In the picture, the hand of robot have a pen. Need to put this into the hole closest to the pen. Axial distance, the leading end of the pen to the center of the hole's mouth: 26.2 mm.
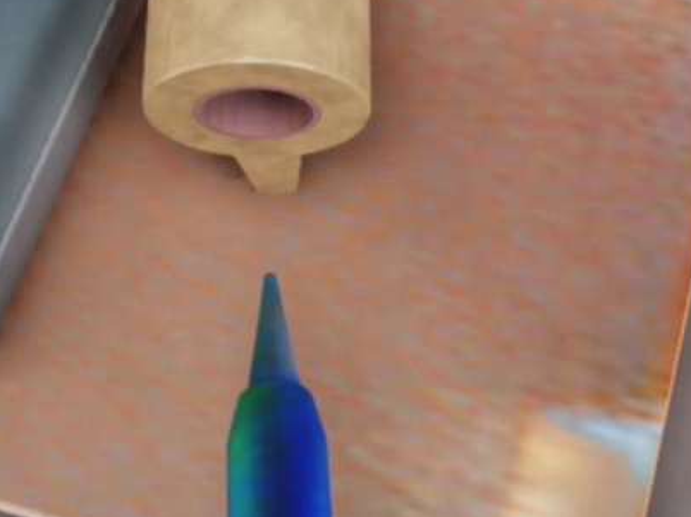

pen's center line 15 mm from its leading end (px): [274, 376]
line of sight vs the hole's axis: 65°
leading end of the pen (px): [270, 276]
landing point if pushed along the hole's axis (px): [273, 86]
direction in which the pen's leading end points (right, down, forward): [-0.10, -0.73, 0.68]
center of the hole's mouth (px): [257, 113]
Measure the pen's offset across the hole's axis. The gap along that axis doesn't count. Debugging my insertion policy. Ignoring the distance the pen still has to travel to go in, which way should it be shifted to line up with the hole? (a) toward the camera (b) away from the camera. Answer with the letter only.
b
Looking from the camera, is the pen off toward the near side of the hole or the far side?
Near side
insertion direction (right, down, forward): [-0.02, -0.92, 0.39]
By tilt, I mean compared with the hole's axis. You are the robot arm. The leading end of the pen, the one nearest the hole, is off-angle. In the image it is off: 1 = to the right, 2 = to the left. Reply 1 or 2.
2
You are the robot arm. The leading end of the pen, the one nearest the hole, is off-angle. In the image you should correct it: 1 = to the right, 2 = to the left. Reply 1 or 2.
1
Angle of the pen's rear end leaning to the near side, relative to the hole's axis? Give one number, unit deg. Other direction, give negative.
20
